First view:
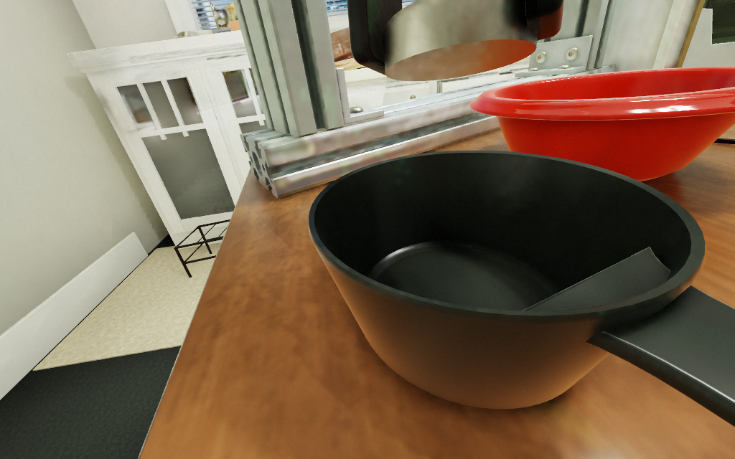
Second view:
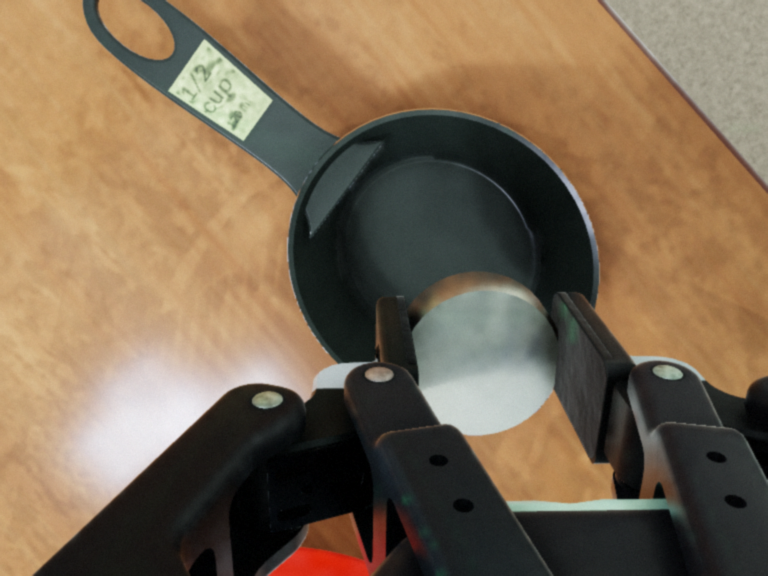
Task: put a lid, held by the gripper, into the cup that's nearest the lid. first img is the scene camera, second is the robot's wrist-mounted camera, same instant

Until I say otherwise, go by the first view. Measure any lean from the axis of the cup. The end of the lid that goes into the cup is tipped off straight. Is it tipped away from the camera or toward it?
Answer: toward

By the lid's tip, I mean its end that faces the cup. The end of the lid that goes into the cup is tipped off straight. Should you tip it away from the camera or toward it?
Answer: away

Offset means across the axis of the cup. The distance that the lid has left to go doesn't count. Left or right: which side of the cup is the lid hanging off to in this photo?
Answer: left

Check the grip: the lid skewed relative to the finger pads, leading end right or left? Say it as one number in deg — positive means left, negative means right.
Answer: 0

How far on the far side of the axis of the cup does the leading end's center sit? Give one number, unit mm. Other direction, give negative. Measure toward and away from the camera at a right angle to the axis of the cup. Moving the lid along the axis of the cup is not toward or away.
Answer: 17.6

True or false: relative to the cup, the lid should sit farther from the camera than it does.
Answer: False

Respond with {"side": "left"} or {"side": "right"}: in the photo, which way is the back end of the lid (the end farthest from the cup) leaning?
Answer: {"side": "left"}

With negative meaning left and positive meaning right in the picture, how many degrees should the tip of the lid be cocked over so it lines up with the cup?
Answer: -2°
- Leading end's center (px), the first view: (455, 64)
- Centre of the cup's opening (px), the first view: (461, 194)
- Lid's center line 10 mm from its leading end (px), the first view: (454, 22)
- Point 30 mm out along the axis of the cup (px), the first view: (465, 66)
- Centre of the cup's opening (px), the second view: (442, 264)
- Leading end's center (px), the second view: (473, 346)
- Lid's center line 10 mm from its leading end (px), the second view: (480, 364)
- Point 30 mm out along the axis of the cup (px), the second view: (447, 277)
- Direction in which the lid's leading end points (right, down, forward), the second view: [-0.04, -0.33, 0.94]
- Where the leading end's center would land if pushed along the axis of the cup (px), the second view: (464, 323)
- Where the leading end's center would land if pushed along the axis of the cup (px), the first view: (453, 172)

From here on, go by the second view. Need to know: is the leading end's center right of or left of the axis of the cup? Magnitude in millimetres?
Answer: 6.3 mm right

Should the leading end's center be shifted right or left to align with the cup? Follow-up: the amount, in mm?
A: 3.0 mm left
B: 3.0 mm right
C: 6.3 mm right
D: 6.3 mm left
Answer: D
